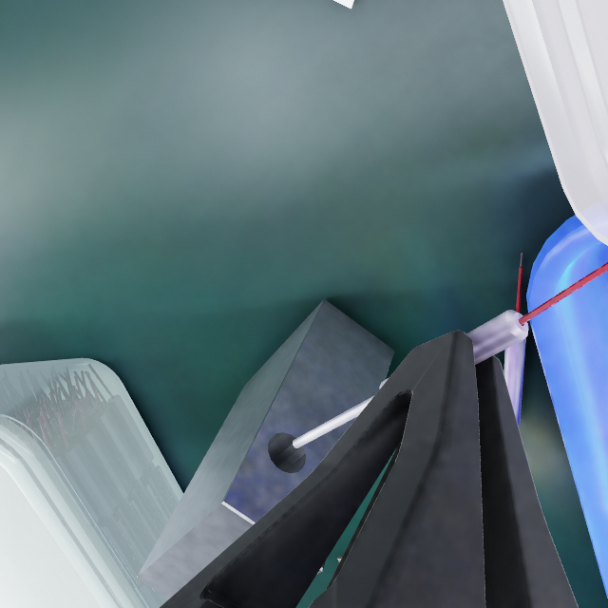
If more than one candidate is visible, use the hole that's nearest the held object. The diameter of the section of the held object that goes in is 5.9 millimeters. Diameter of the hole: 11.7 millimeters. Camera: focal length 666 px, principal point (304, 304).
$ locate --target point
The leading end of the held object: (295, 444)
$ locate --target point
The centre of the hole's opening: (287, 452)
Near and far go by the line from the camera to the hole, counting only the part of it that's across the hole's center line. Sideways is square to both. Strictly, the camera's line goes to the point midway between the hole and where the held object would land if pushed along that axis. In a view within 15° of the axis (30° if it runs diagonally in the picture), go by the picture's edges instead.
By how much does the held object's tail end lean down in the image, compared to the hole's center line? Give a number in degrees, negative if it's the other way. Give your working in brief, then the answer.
Leading end at (295, 444)
50 mm back along its center line: (432, 368)
If it were straight, that would be at (416, 339)
The difference has a component of 32.6 px down in the image
At about 4.94 px/mm, that's 32.6 / 4.94 = 6.6 mm
Its tail end leans asin(6.6 / 50) = 8° that way, so its leading end points up in the image
Final answer: 8
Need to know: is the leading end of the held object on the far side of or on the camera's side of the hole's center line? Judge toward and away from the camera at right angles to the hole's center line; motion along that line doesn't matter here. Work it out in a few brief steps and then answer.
Leading end at (295, 444), hole at (287, 452)
Gap along the axis ≈ 9.8 mm
Pushed straight in, it lands at (276, 460)
Its miss has a component of 13.1 px towards the camera
Scale that way ≈ 2.93 px/mm
Offset = 13.1 / 2.93 = 4.5 mm
Final answer: camera's side
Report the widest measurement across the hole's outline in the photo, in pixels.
44 px
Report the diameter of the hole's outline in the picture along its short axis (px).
34 px
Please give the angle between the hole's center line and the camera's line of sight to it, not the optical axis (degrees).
40 degrees
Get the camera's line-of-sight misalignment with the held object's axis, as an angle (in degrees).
39 degrees
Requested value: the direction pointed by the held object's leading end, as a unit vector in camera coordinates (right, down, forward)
[-0.57, 0.45, 0.69]
